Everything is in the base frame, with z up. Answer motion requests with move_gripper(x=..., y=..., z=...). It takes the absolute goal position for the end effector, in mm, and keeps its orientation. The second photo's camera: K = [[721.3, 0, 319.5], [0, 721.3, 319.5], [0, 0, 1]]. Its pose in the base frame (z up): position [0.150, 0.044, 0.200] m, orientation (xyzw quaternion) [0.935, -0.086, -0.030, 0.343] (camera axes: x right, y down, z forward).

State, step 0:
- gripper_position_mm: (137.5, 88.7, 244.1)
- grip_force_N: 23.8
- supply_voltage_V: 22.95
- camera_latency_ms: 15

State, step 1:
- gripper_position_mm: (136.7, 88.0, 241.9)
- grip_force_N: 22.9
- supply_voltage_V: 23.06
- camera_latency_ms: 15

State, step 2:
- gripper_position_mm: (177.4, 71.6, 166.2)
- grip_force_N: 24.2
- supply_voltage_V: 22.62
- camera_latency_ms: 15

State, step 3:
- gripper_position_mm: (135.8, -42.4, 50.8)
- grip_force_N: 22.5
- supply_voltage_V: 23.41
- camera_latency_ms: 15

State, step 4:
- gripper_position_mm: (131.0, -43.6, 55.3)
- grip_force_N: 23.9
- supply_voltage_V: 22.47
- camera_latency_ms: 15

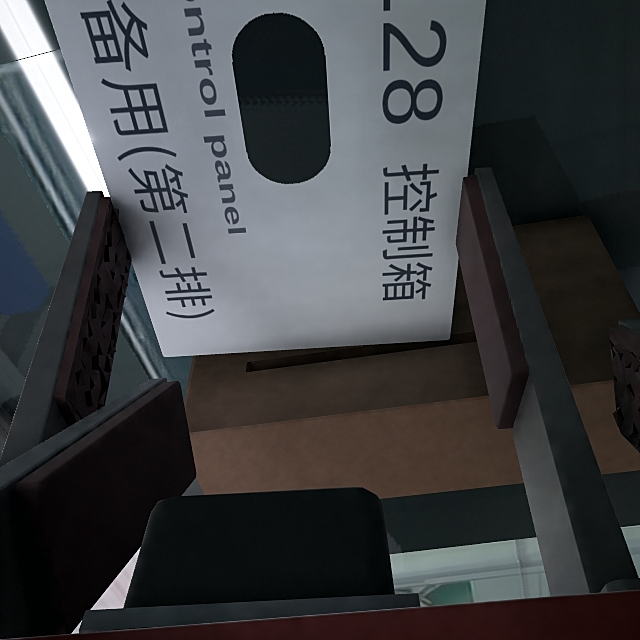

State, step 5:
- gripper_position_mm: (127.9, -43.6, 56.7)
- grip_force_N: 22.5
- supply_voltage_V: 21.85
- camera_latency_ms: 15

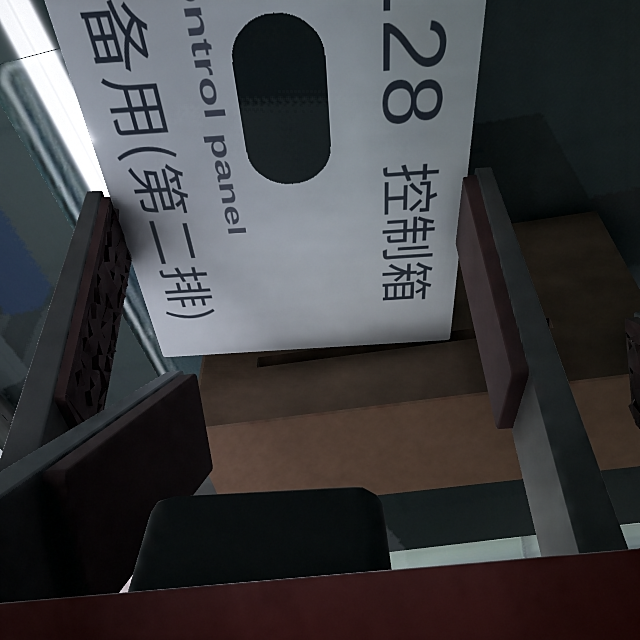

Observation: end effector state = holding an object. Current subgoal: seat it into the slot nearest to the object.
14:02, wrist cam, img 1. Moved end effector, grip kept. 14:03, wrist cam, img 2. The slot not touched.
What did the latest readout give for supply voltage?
21.85 V

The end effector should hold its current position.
move_gripper(x=127.9, y=-43.6, z=56.7)
